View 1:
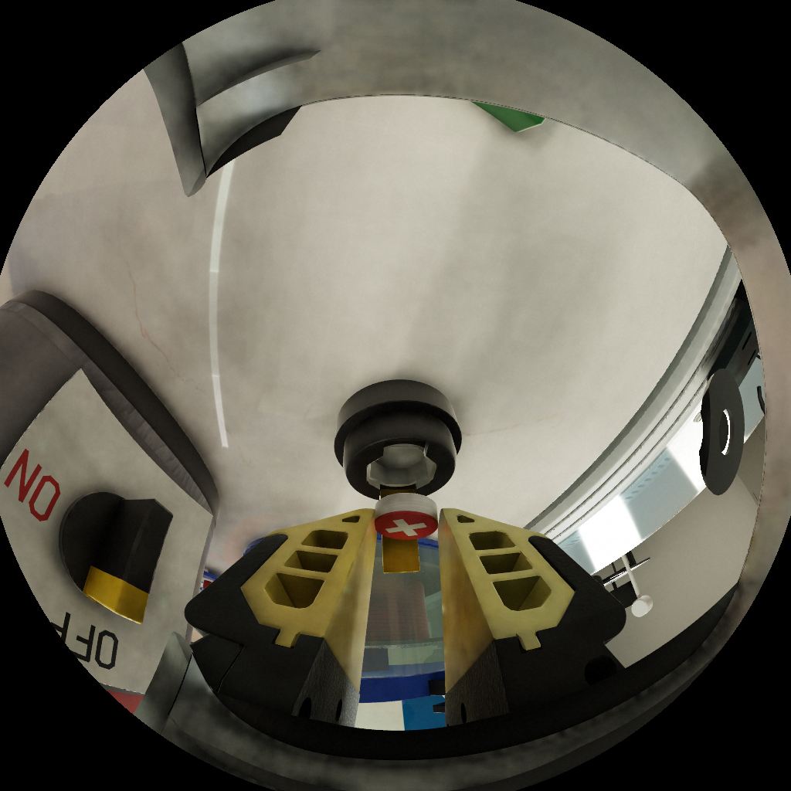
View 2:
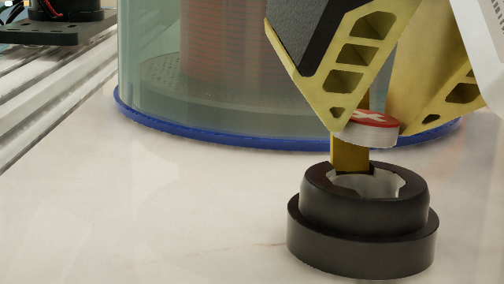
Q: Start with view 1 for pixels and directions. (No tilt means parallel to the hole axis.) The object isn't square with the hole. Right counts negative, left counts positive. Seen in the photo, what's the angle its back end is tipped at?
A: 6°
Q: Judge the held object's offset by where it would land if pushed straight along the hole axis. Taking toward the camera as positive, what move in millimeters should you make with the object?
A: 4.9 mm
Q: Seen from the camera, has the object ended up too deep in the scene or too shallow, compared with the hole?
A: Too deep
